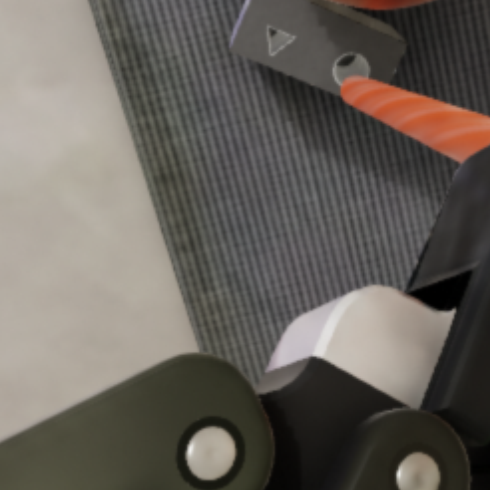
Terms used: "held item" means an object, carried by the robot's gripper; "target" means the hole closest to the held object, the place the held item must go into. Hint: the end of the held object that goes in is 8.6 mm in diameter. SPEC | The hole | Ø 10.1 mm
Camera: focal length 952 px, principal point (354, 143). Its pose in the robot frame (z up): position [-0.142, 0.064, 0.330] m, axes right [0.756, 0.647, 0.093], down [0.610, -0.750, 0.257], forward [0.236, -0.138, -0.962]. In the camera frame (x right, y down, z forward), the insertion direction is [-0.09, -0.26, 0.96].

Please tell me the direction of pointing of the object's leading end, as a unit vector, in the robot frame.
[0.03, -0.15, -0.99]

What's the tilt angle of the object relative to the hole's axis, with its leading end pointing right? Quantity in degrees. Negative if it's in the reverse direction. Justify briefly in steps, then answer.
Leading end at (355, 90)
50 mm back along its center line: (391, 105)
If it were straight, that would be at (375, 134)
The difference has a component of 15.7 px right
At about 4.3 px/mm, that's 15.7 / 4.3 = 3.7 mm
Its tail end leans asin(3.7 / 50) = 4° that way, so its leading end points left
Answer: -4

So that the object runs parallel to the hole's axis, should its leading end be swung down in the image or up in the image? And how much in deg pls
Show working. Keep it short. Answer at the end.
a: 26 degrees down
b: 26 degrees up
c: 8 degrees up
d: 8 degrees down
Leading end at (355, 90)
50 mm back along its center line: (391, 105)
If it were straight, that would be at (375, 134)
The difference has a component of 28.2 px up in the image
At about 4.21 px/mm, that's 28.2 / 4.21 = 6.7 mm
Its tail end leans asin(6.7 / 50) = 8° that way, so its leading end points down in the image
Answer: c

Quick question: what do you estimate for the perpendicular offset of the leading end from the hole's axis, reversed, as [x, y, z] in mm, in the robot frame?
[0.4, 1.4, 0.0]
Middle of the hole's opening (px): (351, 70)
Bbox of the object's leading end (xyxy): [340, 74, 370, 105]
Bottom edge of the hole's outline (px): (351, 87)
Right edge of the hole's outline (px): (367, 70)
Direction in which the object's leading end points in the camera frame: [-0.16, -0.12, 0.98]

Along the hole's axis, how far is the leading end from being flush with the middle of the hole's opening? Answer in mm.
Unclear from nearly end-on: about 3 to 33 mm. A side view would settle it.
